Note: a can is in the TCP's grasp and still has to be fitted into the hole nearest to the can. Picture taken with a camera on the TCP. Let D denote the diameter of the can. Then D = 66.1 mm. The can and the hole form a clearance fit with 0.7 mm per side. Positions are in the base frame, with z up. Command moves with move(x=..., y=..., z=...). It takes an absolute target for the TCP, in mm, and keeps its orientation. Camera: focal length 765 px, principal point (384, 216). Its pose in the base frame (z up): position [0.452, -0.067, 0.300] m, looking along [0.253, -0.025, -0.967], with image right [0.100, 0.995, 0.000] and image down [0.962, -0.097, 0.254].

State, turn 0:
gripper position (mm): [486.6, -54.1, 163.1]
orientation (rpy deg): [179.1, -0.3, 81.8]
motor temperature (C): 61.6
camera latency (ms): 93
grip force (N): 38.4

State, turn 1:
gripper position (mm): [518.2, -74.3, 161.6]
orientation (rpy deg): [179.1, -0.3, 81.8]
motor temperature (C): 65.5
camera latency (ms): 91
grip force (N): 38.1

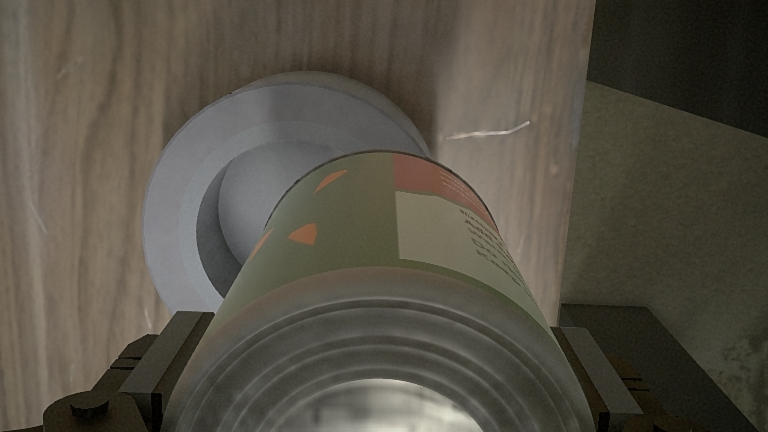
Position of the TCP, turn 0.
[486.6, -54.1, 163.1]
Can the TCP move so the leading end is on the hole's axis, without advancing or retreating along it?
move(x=521.9, y=-104.0, z=161.6)
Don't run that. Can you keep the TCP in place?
move(x=518.2, y=-74.3, z=161.6)
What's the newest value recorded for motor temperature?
65.5 C
